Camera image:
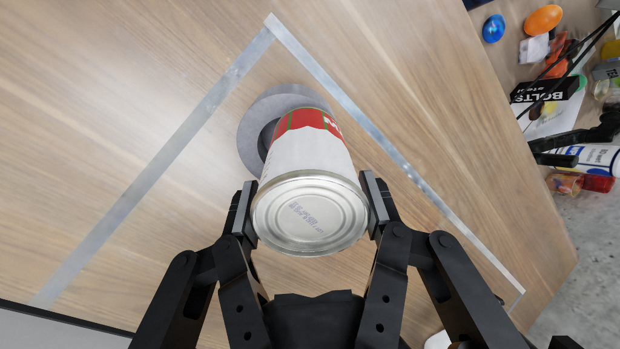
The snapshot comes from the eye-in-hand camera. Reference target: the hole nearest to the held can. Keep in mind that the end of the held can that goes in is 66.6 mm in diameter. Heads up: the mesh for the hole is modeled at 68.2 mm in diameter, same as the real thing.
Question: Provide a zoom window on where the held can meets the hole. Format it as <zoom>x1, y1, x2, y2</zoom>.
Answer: <zoom>160, 0, 400, 240</zoom>
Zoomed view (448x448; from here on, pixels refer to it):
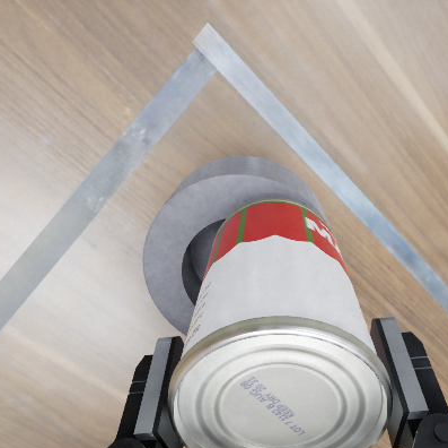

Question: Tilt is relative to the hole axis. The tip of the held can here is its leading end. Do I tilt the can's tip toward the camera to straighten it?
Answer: No.

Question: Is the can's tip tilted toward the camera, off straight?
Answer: Yes.

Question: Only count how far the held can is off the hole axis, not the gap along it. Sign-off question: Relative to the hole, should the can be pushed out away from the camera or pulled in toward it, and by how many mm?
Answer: Out away from the camera, 14.3 mm

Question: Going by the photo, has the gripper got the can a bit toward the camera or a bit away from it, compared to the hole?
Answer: A bit toward the camera, 14.3 mm.

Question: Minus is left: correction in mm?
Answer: -17.3 mm

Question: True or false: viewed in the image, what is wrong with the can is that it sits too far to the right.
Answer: True

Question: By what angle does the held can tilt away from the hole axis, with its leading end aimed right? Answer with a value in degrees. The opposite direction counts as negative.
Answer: 0.6

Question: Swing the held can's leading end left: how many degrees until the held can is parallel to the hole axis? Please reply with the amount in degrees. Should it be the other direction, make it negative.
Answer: 0.6
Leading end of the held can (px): x=275, y=262
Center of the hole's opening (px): x=242, y=277
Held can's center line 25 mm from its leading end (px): x=276, y=287
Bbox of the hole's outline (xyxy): [181, 217, 303, 327]
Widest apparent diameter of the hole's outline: 122 px
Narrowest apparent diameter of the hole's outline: 109 px
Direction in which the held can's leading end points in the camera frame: [-0.03, -0.59, 0.81]
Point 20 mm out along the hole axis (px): x=241, y=295
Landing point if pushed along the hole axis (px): x=274, y=254
